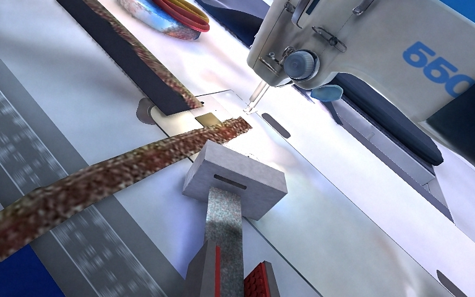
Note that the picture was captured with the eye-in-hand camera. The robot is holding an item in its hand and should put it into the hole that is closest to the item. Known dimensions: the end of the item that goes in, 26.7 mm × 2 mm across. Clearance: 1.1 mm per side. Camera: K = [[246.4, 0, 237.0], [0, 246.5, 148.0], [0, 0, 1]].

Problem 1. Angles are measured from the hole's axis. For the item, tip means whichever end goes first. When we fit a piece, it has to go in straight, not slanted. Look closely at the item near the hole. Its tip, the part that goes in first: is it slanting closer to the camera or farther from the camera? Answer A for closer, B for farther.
B
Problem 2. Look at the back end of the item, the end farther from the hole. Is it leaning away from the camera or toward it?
Toward it
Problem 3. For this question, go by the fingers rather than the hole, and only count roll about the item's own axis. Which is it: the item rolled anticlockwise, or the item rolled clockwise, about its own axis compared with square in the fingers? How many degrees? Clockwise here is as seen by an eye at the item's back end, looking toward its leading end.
anticlockwise, 6.4 deg
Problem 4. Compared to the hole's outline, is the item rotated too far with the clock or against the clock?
against
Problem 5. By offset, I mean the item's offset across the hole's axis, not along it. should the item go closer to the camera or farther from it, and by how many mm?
closer to the camera, 6 mm
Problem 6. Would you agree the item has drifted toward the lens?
No
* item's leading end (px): (225, 191)
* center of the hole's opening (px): (230, 182)
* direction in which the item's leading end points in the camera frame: [-0.01, -0.59, 0.81]
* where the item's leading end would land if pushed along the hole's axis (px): (225, 186)
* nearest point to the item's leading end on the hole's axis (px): (230, 186)
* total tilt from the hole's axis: 3.5 deg
